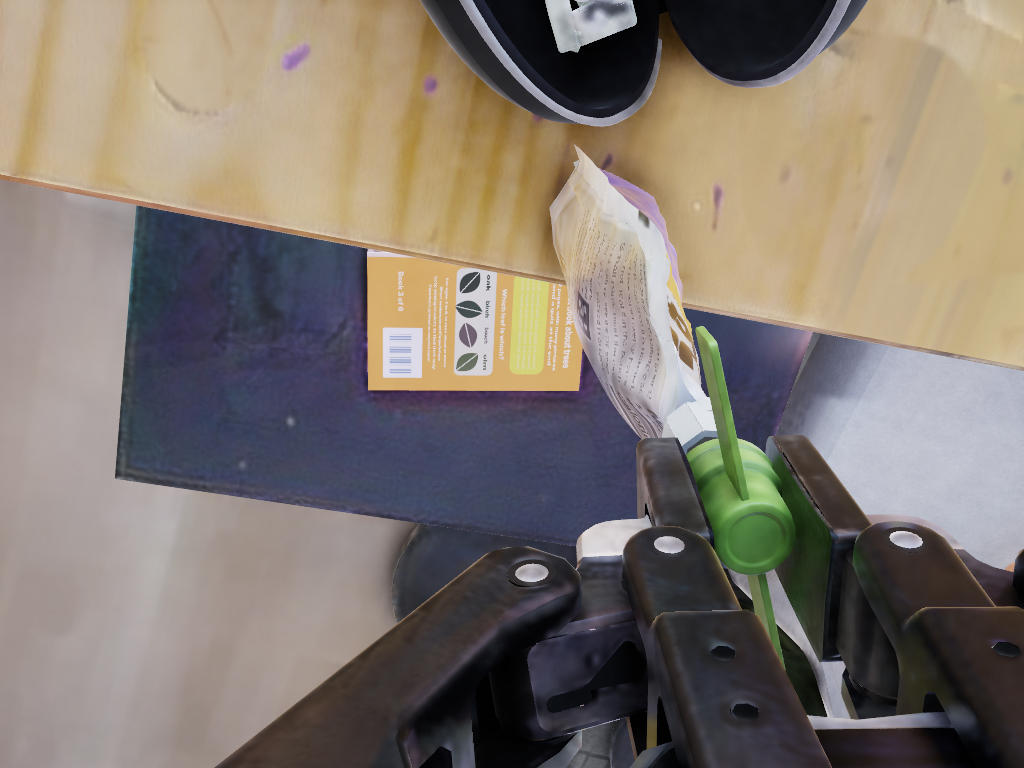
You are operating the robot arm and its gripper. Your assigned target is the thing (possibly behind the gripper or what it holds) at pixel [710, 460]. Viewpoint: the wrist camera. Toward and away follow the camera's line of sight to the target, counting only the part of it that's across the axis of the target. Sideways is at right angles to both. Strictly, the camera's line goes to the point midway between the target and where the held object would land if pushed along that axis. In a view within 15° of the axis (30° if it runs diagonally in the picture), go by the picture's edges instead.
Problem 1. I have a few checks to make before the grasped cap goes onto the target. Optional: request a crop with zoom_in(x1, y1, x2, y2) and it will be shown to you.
zoom_in(600, 390, 830, 620)
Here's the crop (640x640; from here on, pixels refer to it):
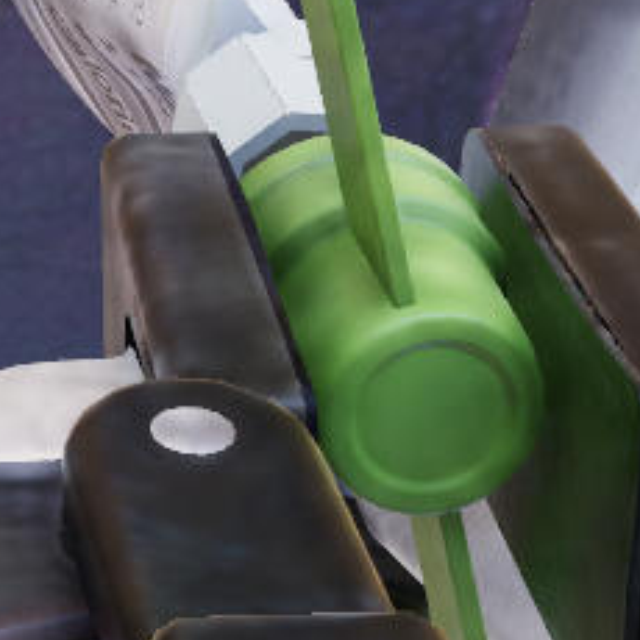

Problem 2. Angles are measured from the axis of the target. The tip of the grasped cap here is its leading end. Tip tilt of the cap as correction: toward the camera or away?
As correction, the tip should be tilted 3.6° toward the camera.

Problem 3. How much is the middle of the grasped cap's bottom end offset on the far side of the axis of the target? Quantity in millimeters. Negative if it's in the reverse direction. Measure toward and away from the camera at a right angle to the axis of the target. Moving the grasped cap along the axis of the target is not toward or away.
0
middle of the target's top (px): (306, 195)
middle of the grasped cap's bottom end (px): (338, 263)
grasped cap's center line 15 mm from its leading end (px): (411, 377)
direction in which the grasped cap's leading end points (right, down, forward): [-0.07, -0.33, 0.94]
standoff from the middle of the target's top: 8 mm
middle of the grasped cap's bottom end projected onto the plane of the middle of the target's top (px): (303, 202)
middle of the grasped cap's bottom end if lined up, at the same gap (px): (342, 255)
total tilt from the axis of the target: 3.7 deg
